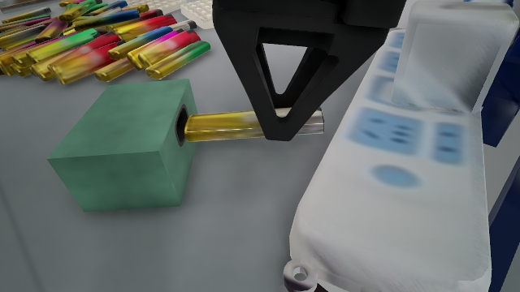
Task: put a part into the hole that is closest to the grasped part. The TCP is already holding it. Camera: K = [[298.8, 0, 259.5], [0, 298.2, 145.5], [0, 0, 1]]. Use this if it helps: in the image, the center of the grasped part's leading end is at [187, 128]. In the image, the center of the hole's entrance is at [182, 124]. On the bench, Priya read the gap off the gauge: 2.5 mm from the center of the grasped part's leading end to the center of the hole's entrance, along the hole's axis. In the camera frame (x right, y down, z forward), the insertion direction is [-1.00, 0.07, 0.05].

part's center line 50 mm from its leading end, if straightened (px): [269, 121]
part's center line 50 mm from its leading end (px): [269, 122]
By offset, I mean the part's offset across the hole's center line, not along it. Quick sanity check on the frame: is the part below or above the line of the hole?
Below
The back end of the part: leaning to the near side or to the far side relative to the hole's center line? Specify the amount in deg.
near side, 1°
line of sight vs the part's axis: 73°
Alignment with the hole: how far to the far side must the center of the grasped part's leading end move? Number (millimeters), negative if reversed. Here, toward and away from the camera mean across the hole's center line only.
-1
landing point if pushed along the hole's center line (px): [183, 128]
